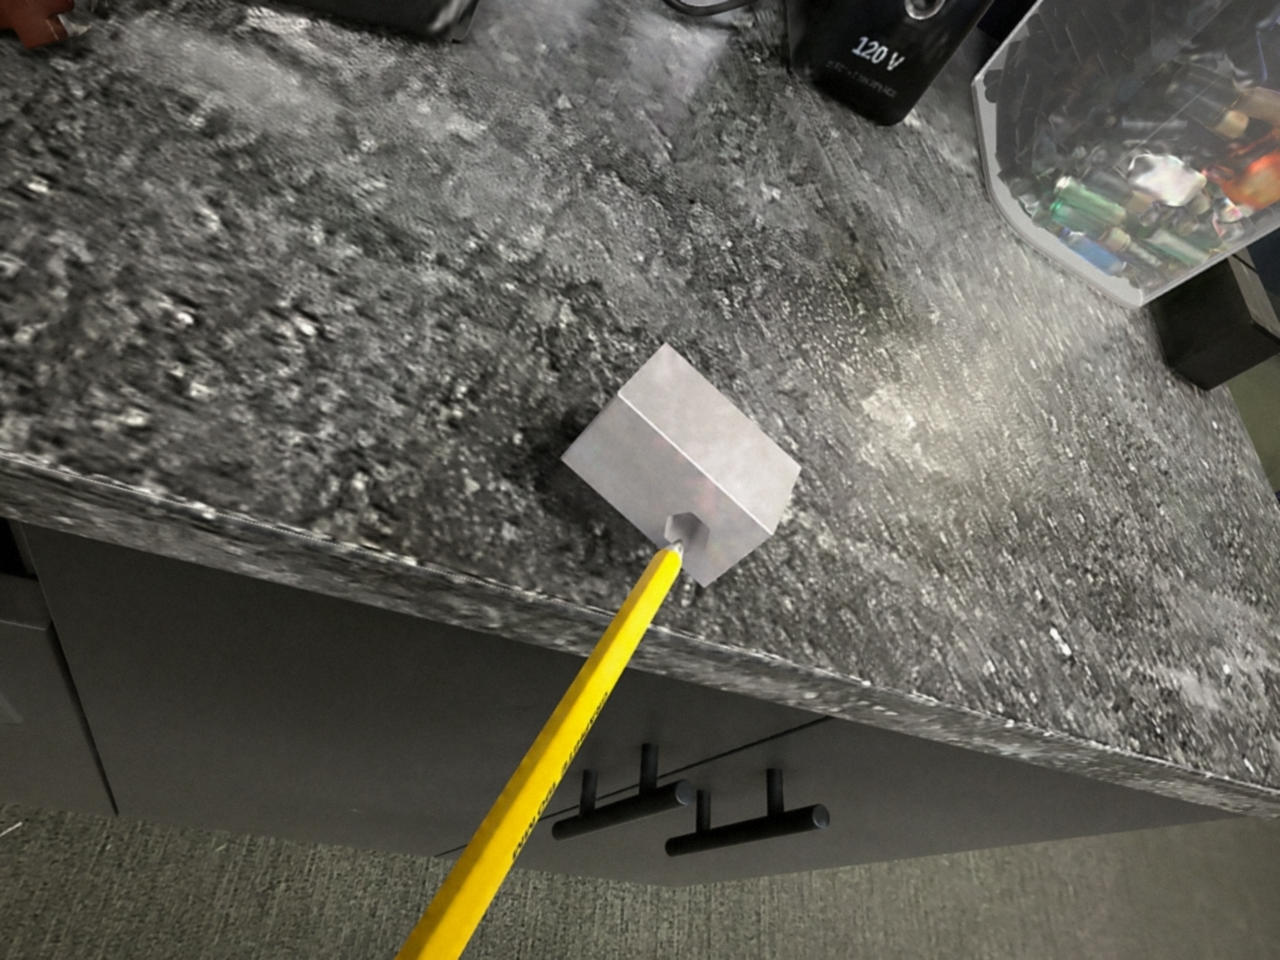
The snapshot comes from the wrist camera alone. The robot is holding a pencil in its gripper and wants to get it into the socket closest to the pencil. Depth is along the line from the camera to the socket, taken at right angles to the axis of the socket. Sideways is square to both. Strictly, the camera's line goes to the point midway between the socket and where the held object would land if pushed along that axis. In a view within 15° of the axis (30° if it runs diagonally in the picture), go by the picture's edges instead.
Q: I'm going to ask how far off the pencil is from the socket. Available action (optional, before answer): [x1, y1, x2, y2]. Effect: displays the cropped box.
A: [610, 470, 750, 610]
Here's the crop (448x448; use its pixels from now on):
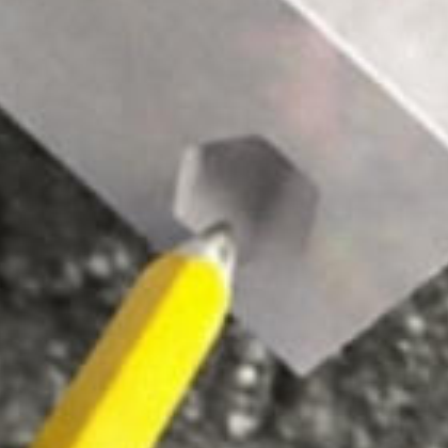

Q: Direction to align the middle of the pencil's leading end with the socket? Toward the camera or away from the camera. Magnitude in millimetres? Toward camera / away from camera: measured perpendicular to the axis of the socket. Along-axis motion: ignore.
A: Toward, 2.0 mm

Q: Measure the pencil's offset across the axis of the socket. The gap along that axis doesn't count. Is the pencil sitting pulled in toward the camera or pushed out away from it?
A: Pushed out away from the camera, 2.0 mm.

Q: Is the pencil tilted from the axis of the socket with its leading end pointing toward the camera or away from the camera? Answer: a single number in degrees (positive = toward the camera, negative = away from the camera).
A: -5.1

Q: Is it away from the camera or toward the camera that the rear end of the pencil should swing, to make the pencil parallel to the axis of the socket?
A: Away

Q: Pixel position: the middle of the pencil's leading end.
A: [225, 228]

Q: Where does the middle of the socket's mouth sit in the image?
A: [245, 201]

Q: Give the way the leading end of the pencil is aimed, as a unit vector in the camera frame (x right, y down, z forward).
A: [0.34, -0.42, 0.84]

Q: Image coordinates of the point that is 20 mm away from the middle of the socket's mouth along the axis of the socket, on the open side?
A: [164, 341]

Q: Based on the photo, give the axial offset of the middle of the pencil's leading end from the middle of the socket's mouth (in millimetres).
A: 2.1 mm

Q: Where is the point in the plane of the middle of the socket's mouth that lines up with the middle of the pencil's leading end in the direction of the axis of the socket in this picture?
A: [233, 215]

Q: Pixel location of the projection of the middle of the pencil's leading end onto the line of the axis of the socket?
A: [238, 214]
